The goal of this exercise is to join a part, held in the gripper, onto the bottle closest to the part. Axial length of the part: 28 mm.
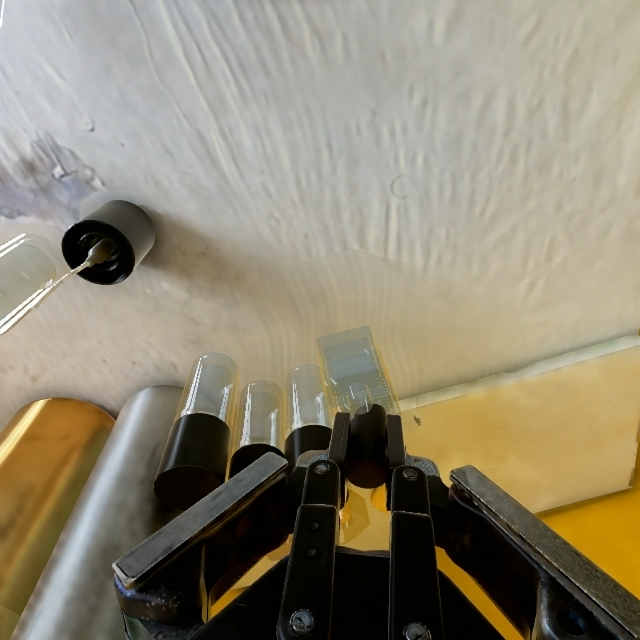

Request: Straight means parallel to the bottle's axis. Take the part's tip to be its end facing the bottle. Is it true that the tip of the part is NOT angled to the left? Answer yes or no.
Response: yes

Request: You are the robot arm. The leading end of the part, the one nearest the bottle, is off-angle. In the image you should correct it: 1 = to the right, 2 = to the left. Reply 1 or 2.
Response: 2
